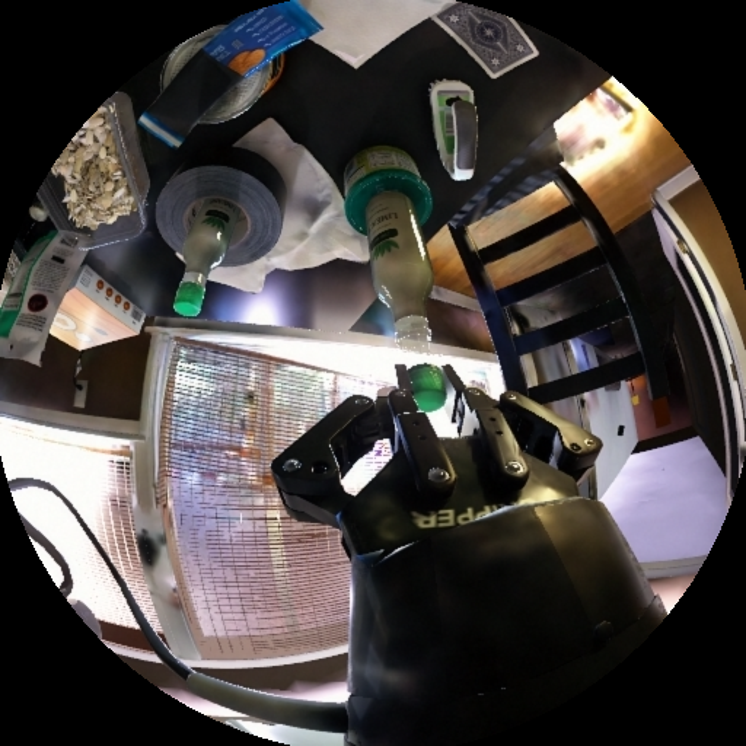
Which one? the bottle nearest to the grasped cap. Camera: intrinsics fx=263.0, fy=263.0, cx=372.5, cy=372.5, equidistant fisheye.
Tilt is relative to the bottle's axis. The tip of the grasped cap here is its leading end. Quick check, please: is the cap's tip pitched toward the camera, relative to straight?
No
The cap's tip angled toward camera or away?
away
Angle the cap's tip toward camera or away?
toward
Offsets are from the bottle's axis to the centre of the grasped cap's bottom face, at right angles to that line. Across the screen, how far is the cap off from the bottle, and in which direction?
2.8 mm to the right
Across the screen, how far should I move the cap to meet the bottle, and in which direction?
2.8 mm to the left
